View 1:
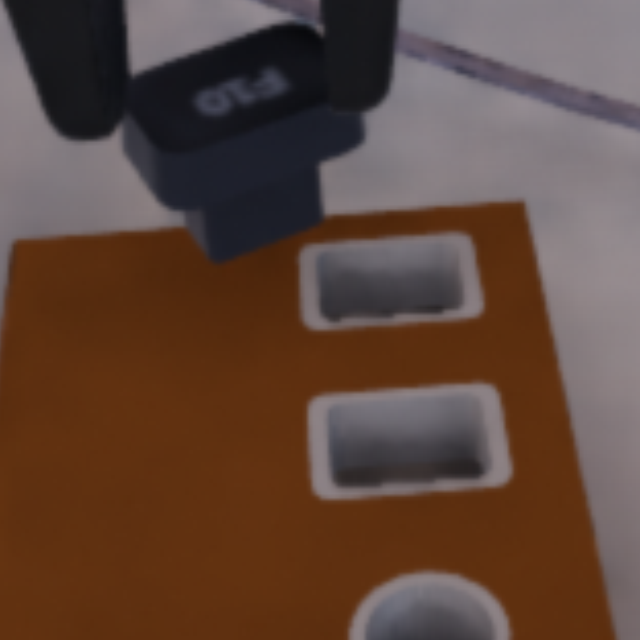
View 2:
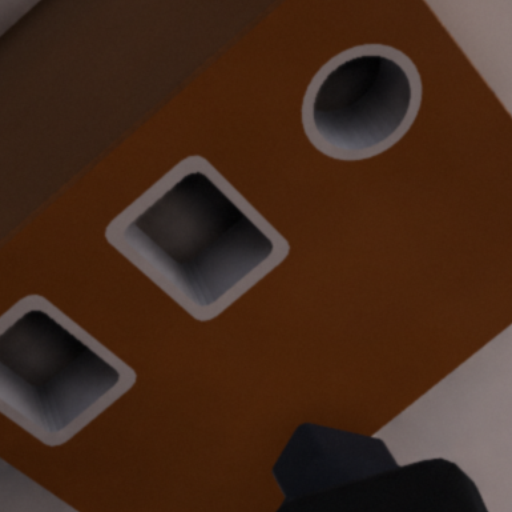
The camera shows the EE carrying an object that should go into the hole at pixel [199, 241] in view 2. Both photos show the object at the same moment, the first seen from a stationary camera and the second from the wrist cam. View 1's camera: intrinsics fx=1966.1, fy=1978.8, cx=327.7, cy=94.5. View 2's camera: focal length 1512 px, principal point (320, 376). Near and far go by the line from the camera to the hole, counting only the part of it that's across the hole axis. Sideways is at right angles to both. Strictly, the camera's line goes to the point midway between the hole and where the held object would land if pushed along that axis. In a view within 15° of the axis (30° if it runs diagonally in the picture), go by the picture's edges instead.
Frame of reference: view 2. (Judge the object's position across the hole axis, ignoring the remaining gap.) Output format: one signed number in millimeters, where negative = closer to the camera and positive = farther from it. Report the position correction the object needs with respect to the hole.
-9.7

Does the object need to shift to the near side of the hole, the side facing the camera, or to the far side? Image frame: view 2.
near

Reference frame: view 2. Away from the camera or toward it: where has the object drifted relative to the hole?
Away from it

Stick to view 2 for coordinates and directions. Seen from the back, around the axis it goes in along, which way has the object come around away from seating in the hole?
Counterclockwise

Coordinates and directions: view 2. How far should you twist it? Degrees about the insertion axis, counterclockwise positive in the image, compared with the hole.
-23.7

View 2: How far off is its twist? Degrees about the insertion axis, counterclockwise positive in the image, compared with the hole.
+23.7

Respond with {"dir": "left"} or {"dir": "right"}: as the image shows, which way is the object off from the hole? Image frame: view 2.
{"dir": "right"}

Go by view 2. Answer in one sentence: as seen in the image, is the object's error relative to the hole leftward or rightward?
Its error is rightward.
